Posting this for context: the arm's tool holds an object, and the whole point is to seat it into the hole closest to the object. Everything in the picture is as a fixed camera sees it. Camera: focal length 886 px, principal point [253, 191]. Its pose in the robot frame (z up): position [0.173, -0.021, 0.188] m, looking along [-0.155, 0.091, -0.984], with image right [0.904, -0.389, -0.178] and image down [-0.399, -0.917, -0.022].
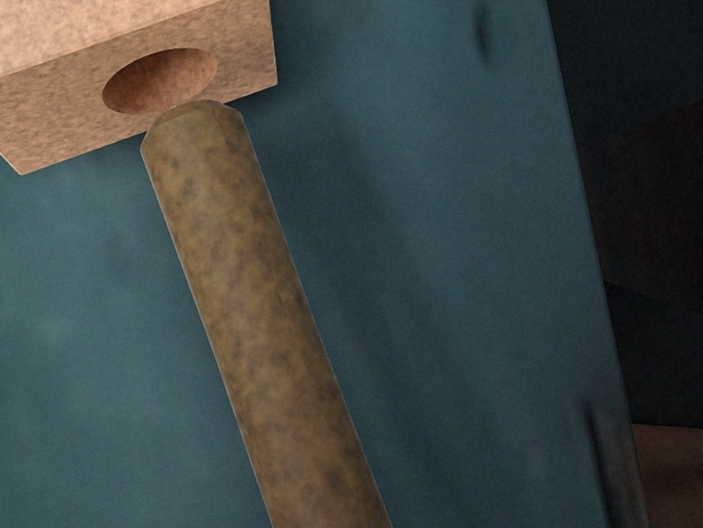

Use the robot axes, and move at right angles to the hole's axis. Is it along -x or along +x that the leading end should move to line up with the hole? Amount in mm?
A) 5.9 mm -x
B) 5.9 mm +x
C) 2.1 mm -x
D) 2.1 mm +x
C
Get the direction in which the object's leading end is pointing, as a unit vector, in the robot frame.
[0.00, 0.97, -0.22]
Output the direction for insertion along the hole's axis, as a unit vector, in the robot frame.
[0.00, 0.97, -0.24]
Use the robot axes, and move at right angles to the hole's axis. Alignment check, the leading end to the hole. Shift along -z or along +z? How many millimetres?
0.1 mm +z
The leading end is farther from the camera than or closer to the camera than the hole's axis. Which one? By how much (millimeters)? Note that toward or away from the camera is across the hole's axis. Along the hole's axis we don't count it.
0.3 mm closer
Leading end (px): [186, 120]
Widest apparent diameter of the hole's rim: 120 px
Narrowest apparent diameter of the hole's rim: 56 px
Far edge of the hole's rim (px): [169, 107]
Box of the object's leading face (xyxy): [142, 95, 229, 143]
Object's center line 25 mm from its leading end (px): [233, 247]
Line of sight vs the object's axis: 66°
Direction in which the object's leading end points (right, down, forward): [-0.34, -0.89, 0.31]
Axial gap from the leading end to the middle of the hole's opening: 8.9 mm
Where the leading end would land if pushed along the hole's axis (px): [171, 78]
